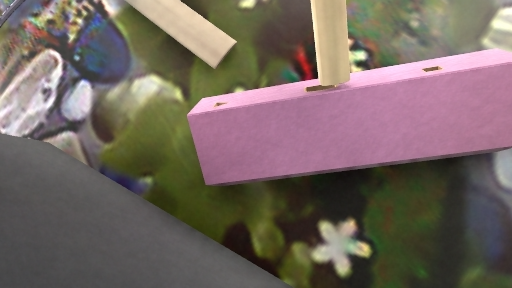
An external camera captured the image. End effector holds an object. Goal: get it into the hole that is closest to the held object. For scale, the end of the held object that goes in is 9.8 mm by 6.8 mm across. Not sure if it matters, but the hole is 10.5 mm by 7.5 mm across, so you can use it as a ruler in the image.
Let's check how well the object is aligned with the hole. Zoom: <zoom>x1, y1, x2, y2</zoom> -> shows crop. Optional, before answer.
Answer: <zoom>280, 0, 420, 140</zoom>
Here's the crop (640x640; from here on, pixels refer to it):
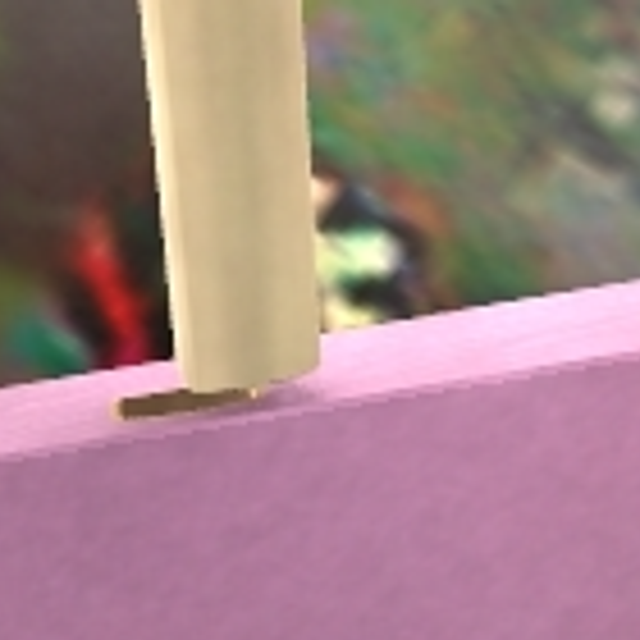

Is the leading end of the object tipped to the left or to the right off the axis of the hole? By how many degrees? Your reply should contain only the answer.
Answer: 2° left

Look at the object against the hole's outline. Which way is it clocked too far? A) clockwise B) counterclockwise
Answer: B

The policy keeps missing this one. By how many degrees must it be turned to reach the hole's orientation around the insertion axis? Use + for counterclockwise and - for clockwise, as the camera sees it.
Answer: -6°

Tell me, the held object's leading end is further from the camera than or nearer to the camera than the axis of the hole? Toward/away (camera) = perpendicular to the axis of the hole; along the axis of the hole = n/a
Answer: Nearer

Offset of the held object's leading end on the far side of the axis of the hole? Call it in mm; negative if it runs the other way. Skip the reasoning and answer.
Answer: -4.5

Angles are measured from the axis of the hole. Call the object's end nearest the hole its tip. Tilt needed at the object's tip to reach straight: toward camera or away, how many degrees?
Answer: Toward, 11°

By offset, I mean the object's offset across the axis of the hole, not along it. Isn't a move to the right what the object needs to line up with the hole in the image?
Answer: No

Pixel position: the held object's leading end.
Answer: (250, 375)

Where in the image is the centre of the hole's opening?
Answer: (186, 399)

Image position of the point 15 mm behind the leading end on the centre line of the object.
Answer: (232, 172)

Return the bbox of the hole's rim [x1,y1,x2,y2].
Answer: [116, 378, 257, 418]

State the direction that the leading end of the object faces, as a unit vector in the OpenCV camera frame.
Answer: [0.19, 0.83, 0.52]

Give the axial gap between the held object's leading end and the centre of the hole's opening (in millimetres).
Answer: 2.1

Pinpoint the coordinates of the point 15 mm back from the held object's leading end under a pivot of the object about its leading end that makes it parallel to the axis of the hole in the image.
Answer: (224, 164)

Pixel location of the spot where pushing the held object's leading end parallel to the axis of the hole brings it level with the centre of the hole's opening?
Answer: (254, 404)
